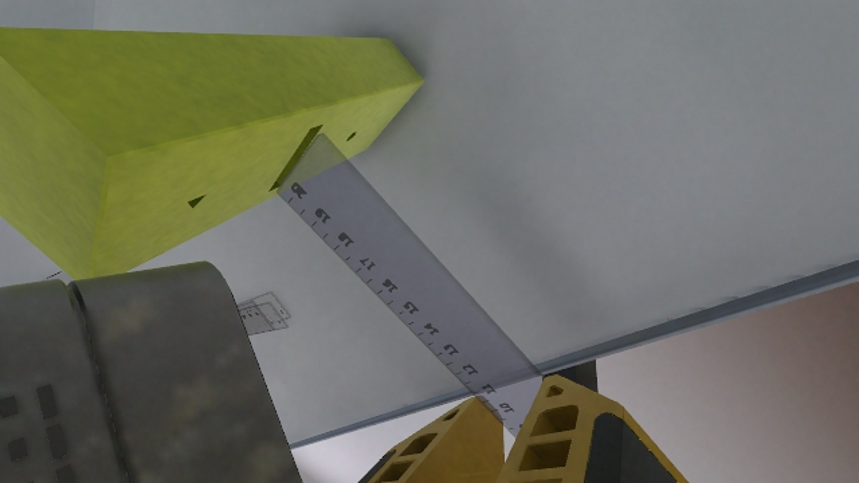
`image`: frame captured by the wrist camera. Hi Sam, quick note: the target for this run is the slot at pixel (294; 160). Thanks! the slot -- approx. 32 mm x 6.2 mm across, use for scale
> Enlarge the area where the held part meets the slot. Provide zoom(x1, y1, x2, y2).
zoom(70, 10, 530, 470)
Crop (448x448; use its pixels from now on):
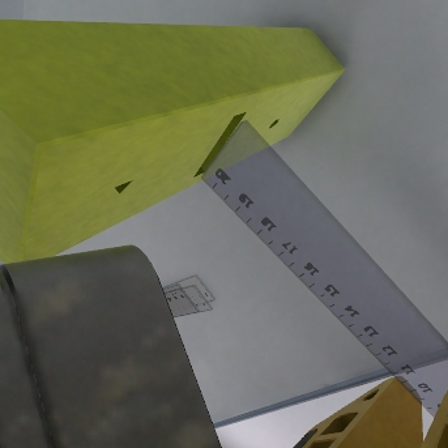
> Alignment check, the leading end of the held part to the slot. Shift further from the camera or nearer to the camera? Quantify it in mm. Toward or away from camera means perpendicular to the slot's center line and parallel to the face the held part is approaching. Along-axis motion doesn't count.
further, 12 mm
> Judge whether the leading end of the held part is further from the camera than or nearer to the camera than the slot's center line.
nearer
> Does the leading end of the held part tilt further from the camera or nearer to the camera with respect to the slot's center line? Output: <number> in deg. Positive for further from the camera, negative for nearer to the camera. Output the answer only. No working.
-1
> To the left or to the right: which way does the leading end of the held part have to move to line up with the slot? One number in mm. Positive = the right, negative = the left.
0
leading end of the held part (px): [221, 150]
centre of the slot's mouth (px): [218, 146]
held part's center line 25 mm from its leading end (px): [280, 213]
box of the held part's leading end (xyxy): [200, 118, 246, 177]
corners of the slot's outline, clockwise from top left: [234, 115], [247, 111], [205, 171], [193, 177]
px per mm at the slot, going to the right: 3.1
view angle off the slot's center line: 74 degrees
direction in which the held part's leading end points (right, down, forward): [-0.66, -0.73, -0.17]
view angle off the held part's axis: 76 degrees
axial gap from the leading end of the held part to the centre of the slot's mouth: 5 mm
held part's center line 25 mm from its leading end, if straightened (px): [280, 212]
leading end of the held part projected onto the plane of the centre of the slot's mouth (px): [209, 137]
